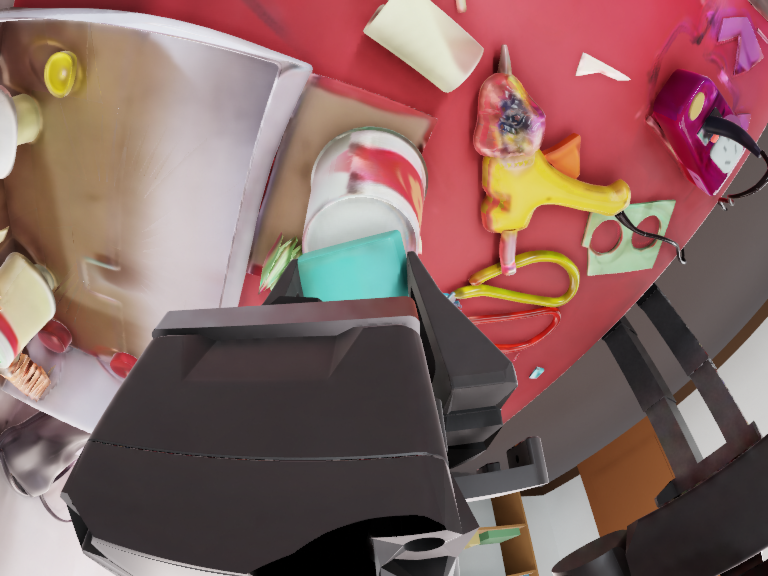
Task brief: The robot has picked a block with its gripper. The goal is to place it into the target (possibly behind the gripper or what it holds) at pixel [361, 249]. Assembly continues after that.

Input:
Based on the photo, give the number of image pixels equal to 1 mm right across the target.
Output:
2.2
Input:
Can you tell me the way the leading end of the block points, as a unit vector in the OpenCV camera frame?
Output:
[-0.05, -0.53, 0.85]
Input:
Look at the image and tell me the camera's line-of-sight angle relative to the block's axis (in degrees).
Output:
30.7 degrees
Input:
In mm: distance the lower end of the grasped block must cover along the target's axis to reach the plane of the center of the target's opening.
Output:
3 mm
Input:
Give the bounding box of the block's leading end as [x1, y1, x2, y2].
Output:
[298, 227, 417, 323]
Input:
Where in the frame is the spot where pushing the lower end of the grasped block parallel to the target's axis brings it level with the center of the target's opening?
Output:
[360, 275]
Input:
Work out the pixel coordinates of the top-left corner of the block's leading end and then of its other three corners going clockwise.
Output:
[298, 253], [399, 227], [417, 302], [327, 323]
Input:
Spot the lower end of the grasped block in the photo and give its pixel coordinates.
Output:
[360, 279]
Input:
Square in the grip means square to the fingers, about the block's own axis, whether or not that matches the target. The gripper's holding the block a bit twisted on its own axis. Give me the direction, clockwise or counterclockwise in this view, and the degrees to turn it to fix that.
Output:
Clockwise, 11.5°
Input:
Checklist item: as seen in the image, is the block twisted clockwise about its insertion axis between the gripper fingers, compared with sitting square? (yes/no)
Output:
No
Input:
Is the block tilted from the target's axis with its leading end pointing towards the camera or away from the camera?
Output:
Away
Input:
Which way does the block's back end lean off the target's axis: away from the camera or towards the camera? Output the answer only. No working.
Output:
Towards
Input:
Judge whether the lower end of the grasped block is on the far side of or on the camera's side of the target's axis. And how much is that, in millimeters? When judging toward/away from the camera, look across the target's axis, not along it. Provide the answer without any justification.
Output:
Far side, 14 mm
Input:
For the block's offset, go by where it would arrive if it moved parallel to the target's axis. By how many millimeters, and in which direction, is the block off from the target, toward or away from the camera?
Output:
14 mm away from the camera
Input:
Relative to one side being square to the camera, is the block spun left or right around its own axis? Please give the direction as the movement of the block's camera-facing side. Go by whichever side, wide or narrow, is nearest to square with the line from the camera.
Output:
Left
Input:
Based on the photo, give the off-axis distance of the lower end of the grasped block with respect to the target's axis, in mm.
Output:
14 mm
